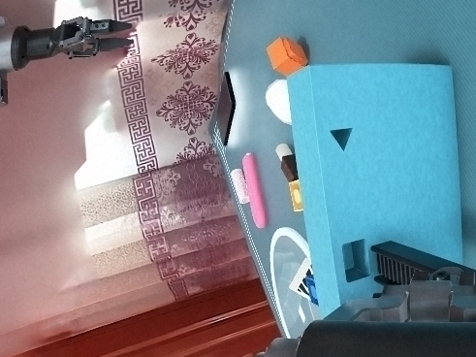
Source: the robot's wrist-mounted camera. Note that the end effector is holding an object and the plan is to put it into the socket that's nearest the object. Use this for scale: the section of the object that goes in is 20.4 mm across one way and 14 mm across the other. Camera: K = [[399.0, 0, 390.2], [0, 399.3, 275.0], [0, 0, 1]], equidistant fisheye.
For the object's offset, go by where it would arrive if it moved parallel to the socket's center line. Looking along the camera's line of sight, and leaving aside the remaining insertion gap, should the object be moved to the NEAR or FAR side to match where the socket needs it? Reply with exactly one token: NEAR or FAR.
NEAR

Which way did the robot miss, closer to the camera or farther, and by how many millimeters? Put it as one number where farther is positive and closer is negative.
+13.8 mm

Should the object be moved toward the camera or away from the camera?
toward the camera

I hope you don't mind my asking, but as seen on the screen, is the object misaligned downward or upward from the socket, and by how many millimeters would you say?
Upward, 5.5 mm

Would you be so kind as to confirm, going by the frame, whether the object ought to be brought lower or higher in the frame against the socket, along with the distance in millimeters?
Lower, 5.5 mm

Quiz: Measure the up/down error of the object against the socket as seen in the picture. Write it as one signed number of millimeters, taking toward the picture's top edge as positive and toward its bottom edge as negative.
+5.5 mm
